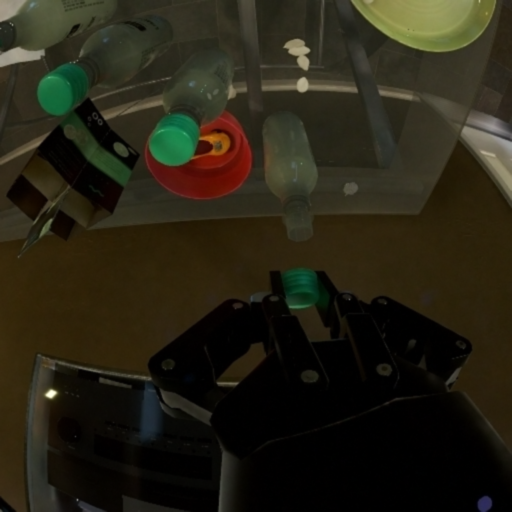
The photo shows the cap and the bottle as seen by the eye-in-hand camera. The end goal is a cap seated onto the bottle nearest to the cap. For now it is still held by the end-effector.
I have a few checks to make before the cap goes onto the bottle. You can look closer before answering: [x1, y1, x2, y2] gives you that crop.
[230, 200, 380, 350]
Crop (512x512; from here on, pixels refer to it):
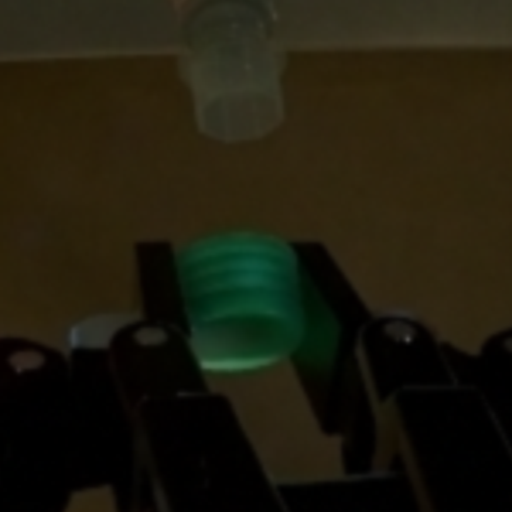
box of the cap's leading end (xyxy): [164, 230, 297, 297]
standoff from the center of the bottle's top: 37.8 mm
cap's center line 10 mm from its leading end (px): [236, 312]
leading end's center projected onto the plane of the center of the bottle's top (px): [214, 111]
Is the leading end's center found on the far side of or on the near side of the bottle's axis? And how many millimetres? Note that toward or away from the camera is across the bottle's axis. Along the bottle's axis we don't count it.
2.6 mm to the near side
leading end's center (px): [231, 266]
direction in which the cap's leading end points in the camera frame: [-0.01, -0.82, 0.57]
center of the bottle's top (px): [240, 115]
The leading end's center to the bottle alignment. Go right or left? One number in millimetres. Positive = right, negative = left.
5.5
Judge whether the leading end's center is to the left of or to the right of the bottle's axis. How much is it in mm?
5.5 mm left
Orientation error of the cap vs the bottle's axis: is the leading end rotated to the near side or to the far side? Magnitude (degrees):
2° to the far side
